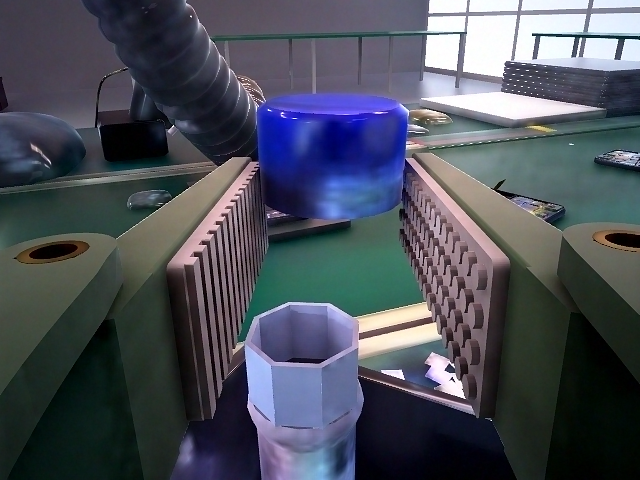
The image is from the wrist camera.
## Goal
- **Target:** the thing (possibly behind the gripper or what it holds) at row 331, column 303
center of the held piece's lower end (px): [331, 193]
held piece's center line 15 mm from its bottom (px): [331, 132]
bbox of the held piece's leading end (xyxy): [260, 173, 401, 219]
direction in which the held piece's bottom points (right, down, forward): [0.00, 0.91, 0.41]
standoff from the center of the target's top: 30.8 mm
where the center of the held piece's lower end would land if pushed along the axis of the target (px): [331, 302]
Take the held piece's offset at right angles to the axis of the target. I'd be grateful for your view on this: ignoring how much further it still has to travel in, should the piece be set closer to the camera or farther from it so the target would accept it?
closer
